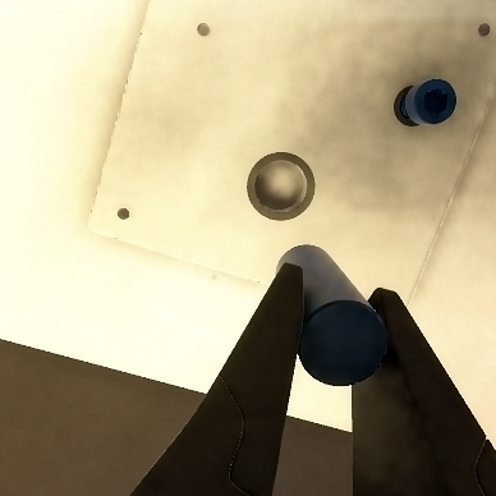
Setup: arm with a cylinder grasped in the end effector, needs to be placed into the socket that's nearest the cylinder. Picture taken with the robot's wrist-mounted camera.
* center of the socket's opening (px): [281, 186]
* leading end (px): [305, 273]
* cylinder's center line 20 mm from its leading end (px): [317, 295]
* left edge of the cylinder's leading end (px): [275, 274]
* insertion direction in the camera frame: [-0.08, -0.21, 0.97]
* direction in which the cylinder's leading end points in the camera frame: [-0.07, -0.20, 0.98]

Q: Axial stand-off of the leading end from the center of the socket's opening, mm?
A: Unclear when looking along the axis: roughly 32 to 50 mm. A side view would help.
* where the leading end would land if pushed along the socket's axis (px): [289, 246]
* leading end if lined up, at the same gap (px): [295, 200]

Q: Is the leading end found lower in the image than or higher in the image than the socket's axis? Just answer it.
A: lower

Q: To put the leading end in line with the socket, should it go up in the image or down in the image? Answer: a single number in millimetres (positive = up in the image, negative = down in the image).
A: +19.7

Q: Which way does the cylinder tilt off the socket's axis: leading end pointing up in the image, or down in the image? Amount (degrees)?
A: 0.5° down

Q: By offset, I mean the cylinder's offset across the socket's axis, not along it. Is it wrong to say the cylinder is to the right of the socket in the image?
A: No

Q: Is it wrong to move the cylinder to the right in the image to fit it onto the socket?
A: Yes
